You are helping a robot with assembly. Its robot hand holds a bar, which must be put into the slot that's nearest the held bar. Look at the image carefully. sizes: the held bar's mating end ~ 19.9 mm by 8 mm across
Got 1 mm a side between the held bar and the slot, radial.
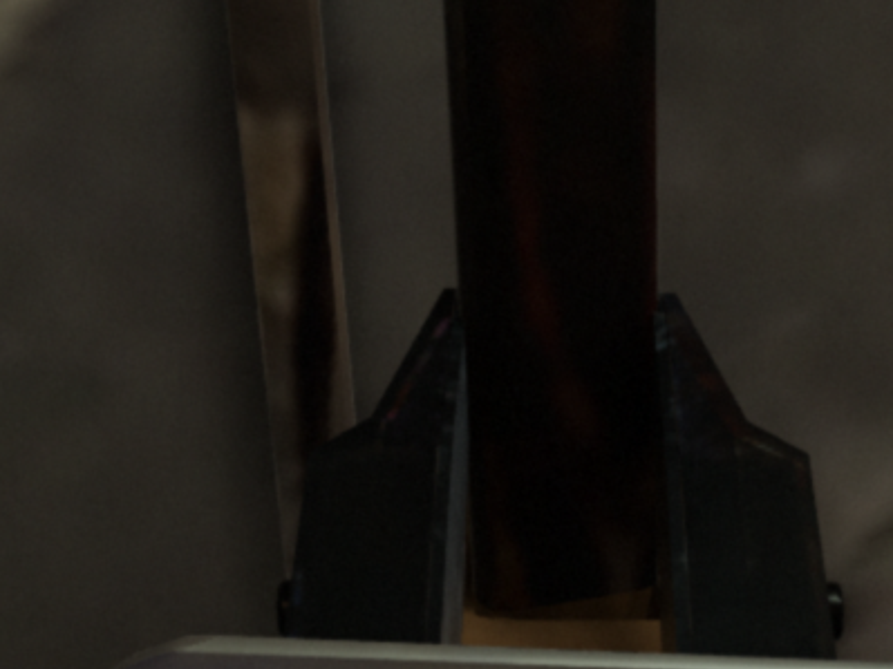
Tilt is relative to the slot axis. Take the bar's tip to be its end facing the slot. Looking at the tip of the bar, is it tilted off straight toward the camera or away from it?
Away
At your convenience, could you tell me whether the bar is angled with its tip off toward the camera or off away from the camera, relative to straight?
Away
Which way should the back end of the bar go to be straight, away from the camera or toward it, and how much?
Away from the camera, 2.8 degrees.
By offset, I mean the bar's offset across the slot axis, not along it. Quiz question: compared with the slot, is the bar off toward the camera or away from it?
Toward it
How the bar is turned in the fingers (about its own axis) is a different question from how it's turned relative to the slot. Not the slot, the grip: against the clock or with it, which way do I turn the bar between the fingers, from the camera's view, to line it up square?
with
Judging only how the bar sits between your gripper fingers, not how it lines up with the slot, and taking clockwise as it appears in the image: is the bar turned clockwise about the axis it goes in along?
No
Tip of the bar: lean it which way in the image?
Left
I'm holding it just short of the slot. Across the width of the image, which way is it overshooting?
To the left.
